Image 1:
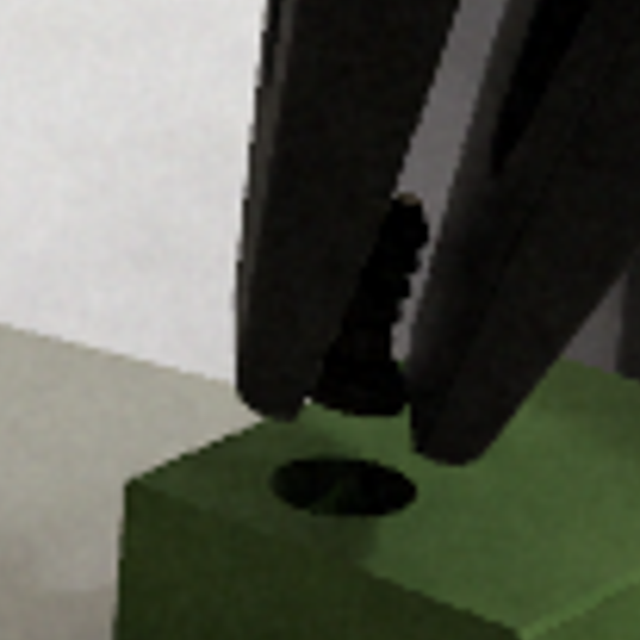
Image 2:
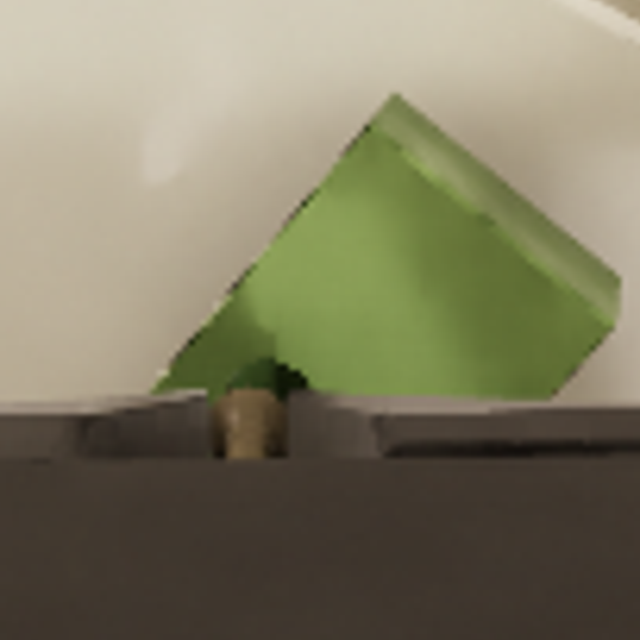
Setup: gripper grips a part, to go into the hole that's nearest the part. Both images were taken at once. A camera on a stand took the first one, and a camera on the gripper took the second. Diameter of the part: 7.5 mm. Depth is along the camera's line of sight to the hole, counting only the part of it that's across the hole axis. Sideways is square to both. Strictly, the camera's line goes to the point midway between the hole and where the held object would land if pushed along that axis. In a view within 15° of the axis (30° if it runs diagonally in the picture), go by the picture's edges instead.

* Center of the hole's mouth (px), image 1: [343, 486]
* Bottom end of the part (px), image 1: [341, 386]
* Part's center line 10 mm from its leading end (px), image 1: [397, 230]
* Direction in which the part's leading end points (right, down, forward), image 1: [-0.30, 0.83, 0.48]
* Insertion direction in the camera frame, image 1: [-0.07, 0.90, 0.43]
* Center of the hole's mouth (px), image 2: [269, 405]
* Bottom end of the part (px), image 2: [248, 427]
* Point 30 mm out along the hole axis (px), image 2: [183, 552]
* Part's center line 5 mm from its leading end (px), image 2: [249, 454]
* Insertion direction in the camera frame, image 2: [0.24, -0.09, 0.97]
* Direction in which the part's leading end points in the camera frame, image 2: [0.01, -0.17, 0.99]
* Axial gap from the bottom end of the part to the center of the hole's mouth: 0.006 m
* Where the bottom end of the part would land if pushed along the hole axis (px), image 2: [263, 402]
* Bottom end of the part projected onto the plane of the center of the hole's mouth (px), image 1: [332, 484]

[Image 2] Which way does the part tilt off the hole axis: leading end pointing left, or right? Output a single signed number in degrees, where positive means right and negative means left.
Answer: -13

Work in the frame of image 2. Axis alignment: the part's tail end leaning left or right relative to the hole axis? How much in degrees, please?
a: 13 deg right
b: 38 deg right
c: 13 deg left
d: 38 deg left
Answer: a
